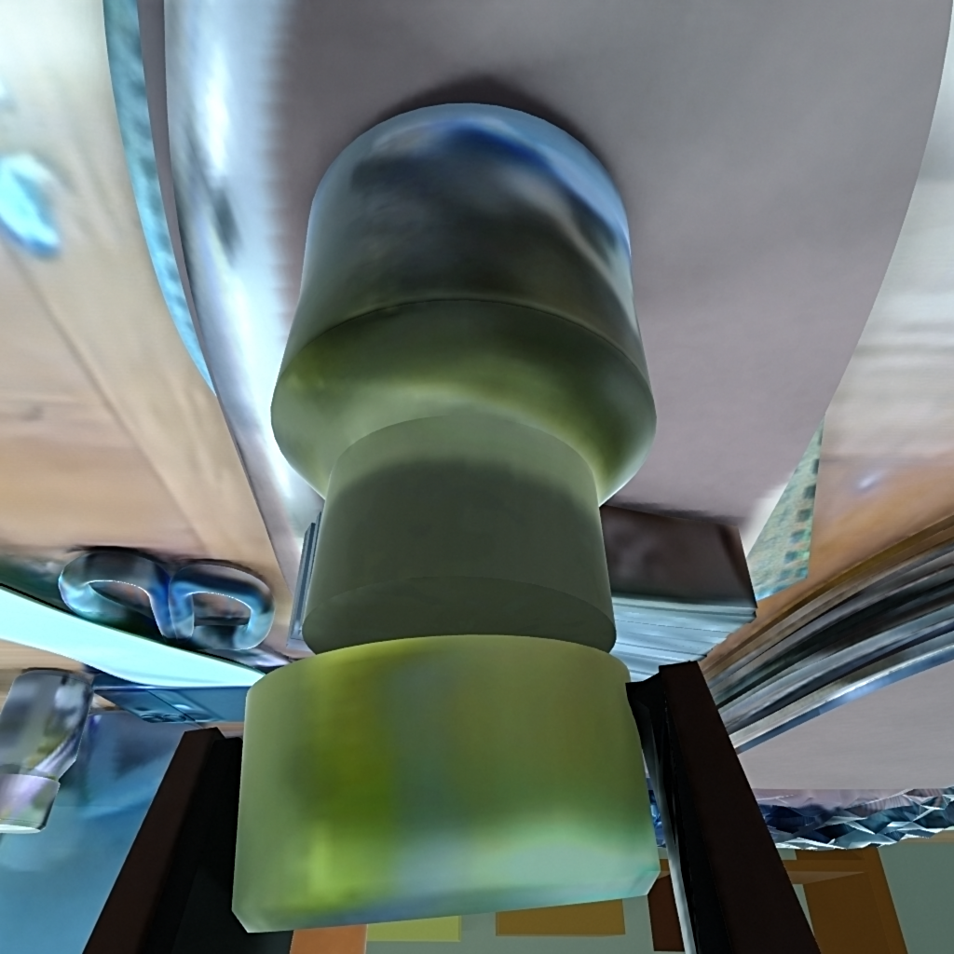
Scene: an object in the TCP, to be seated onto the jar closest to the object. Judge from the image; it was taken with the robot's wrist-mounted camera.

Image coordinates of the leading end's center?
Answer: (443, 698)
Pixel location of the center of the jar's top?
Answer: (459, 644)
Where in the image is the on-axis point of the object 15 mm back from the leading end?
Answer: (450, 831)
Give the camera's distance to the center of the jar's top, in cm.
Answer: 8.8 cm
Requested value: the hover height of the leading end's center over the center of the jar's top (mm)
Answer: 5
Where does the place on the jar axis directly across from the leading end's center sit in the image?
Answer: (458, 686)
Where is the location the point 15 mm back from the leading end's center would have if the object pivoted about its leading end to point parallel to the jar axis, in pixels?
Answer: (439, 830)
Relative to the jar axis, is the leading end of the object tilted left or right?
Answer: left
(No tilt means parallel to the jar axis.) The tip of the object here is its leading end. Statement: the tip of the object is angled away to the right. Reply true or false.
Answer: false
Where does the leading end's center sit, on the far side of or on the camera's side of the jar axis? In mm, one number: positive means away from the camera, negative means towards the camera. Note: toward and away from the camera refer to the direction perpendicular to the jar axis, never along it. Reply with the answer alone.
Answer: 5
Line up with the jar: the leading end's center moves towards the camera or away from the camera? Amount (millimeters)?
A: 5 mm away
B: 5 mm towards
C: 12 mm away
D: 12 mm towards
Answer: B
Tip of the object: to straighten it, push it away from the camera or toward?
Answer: Away
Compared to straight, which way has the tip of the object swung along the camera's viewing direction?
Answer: Toward the camera
